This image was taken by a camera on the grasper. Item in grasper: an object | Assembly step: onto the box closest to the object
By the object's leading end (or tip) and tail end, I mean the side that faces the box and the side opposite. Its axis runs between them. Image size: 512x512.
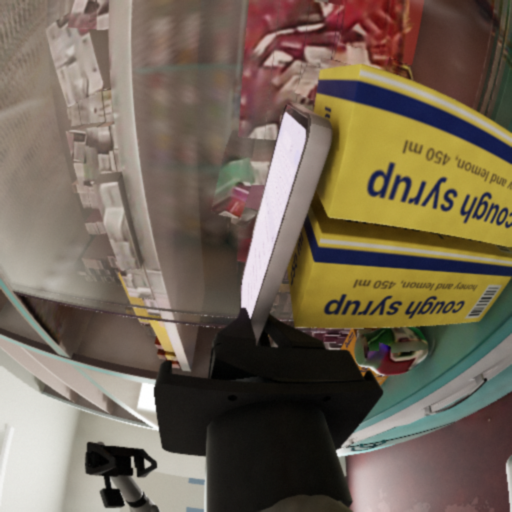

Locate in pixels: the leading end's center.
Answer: (277, 239)

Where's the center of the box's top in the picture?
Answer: (298, 249)

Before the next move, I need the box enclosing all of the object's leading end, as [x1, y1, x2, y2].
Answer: [251, 105, 339, 356]

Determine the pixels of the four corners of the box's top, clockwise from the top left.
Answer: (300, 178), (322, 232), (293, 328), (285, 259)

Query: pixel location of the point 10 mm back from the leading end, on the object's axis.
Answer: (262, 237)

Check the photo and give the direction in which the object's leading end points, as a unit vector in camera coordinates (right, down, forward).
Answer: [0.98, 0.14, 0.15]

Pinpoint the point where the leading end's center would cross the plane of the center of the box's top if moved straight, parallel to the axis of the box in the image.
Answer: (296, 241)

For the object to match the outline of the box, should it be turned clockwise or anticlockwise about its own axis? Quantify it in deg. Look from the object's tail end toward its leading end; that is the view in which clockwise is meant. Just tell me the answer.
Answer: Anticlockwise, 2°

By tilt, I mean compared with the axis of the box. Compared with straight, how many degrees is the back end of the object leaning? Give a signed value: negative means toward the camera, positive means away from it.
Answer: -6°

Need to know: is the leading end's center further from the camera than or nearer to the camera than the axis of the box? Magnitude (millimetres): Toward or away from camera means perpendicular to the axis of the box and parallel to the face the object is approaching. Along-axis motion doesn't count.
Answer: Hard to tell from this view: somewhere between 2.0 mm nearer and 11.0 mm further. I'd look again from closer, or from another side.

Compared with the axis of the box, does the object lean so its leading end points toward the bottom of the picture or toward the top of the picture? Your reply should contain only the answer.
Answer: Down
